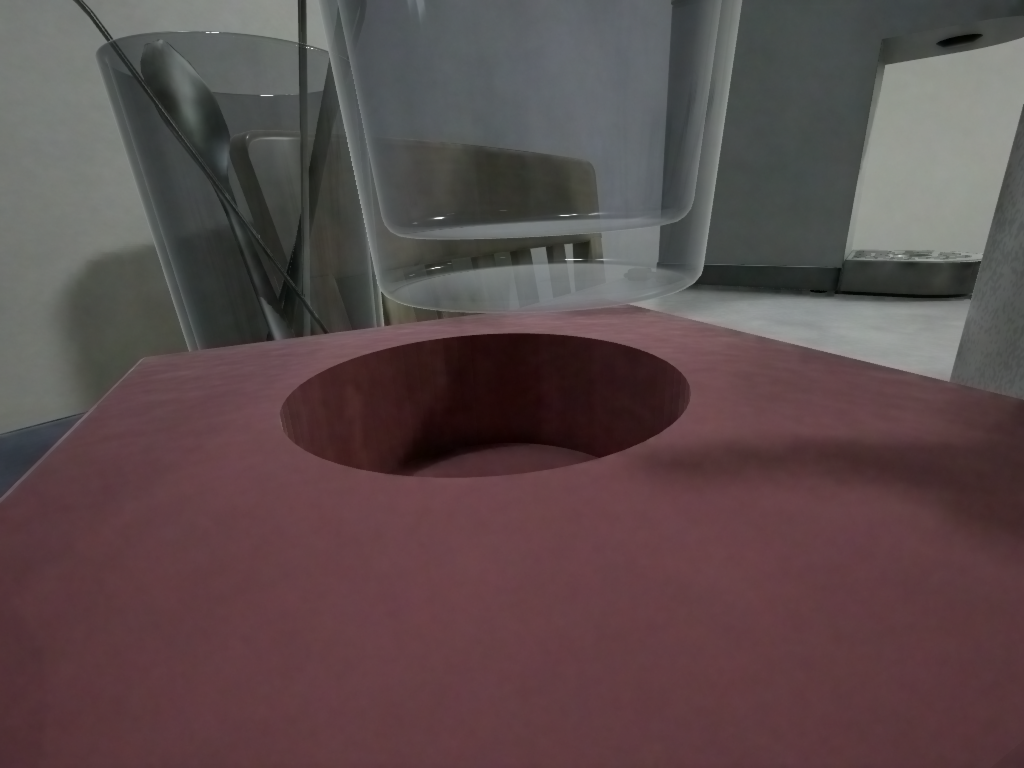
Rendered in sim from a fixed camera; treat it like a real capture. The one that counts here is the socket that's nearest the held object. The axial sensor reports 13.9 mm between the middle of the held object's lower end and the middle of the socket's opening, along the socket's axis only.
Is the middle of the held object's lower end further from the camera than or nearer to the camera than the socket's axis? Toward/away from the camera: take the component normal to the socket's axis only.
further
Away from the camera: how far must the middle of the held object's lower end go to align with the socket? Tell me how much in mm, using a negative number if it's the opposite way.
-20.7
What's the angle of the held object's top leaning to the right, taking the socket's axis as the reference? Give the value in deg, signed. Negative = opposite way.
-0.5
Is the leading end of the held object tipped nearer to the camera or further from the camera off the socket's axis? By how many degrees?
1.0 deg further
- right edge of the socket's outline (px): (679, 371)
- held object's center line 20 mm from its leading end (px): (533, 178)
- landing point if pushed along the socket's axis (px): (539, 346)
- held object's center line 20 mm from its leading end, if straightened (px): (534, 178)
